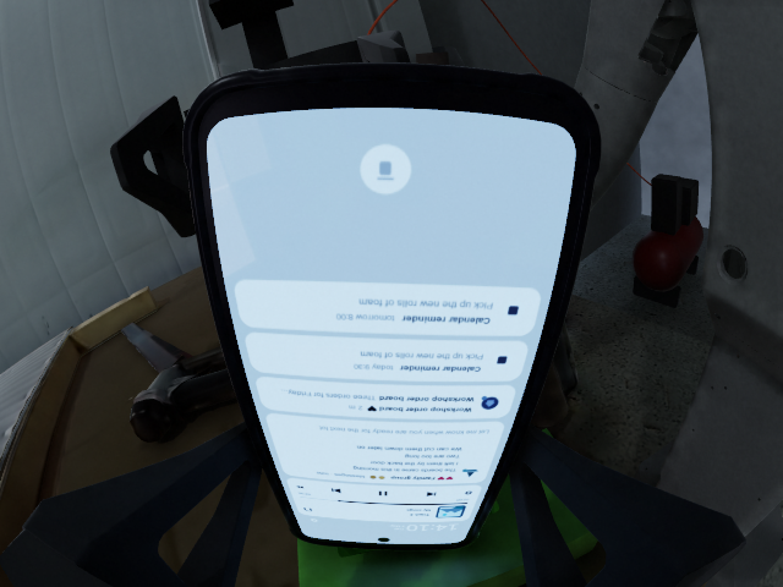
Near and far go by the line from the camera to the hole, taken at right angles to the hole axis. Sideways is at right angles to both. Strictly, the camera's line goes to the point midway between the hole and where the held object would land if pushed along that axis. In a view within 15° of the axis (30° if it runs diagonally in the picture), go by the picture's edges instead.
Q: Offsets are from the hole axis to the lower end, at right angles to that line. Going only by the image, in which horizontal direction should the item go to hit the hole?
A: Rightward

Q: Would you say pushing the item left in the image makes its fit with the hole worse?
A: Yes

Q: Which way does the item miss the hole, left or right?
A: left

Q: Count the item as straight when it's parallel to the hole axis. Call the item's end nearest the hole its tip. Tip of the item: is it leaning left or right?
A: Left.

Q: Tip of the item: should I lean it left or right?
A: Right.

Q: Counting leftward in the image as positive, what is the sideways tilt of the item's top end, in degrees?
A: -13°

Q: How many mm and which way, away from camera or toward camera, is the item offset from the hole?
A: 3.2 mm toward the camera.

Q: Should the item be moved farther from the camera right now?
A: Yes

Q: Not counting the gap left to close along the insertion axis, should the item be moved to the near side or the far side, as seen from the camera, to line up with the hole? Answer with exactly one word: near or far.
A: far

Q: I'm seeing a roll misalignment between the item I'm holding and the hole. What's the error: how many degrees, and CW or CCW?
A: 13° CW

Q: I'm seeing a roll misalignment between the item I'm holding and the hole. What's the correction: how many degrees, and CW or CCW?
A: 13° CCW
